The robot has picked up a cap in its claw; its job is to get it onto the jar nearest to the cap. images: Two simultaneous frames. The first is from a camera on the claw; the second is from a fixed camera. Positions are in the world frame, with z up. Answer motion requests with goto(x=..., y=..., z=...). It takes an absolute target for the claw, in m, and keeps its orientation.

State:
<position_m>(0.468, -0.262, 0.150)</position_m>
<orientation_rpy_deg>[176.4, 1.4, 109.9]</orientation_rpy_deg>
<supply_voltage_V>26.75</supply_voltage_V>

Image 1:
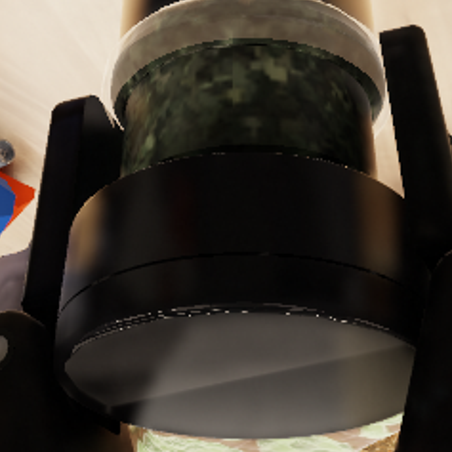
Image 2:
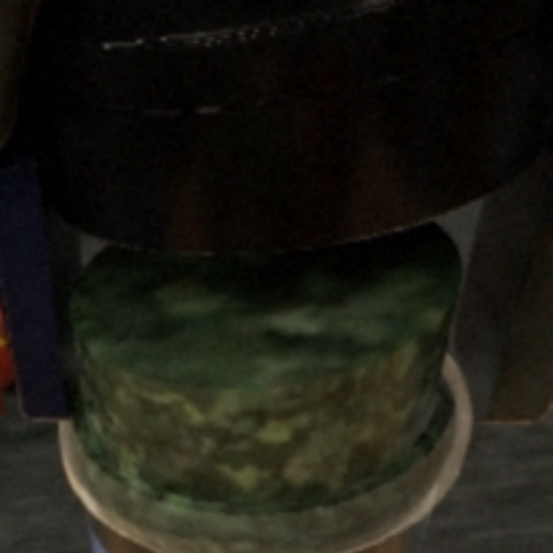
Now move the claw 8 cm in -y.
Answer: goto(x=0.468, y=-0.342, z=0.150)
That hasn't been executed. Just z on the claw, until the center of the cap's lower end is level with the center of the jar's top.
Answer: goto(x=0.468, y=-0.262, z=0.139)
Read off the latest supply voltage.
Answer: 26.75 V
